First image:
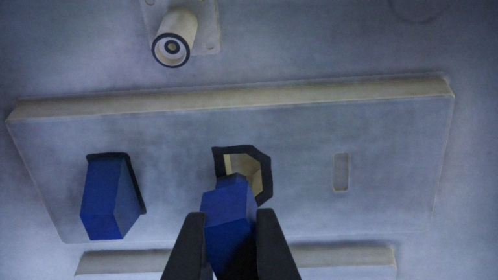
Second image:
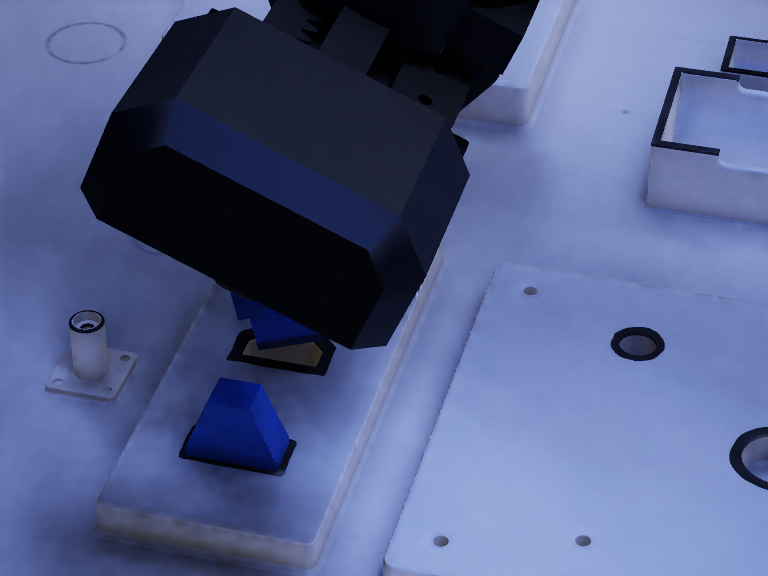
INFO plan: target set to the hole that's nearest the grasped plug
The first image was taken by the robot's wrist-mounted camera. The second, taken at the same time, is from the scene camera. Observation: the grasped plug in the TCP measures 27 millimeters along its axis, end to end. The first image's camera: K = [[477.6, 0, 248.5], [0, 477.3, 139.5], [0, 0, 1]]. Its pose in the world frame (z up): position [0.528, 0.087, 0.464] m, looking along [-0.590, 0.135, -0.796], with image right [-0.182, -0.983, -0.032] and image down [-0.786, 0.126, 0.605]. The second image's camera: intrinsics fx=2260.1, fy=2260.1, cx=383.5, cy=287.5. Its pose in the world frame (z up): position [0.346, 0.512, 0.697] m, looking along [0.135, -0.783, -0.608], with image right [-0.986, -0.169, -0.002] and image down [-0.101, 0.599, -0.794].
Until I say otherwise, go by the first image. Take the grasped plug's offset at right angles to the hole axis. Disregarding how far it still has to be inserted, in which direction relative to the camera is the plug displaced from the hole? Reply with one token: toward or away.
away
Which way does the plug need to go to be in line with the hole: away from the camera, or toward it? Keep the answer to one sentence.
It needs to go toward the camera.
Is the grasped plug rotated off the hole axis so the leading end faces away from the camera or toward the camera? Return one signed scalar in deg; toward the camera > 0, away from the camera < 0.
-12.6
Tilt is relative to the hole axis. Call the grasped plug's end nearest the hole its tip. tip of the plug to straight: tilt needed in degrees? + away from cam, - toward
-12.6°
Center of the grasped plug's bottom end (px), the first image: (240, 199)
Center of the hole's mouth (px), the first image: (243, 179)
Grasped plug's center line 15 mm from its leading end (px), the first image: (237, 230)
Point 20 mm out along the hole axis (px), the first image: (239, 232)
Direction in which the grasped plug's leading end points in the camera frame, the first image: [0.02, -0.42, 0.91]
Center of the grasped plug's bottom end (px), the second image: (294, 335)
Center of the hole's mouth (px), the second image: (285, 348)
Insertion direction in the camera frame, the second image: [0.00, 0.79, 0.61]
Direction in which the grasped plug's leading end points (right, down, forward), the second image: [0.20, 0.82, 0.53]
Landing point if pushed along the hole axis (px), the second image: (295, 352)
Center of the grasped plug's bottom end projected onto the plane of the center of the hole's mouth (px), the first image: (241, 186)
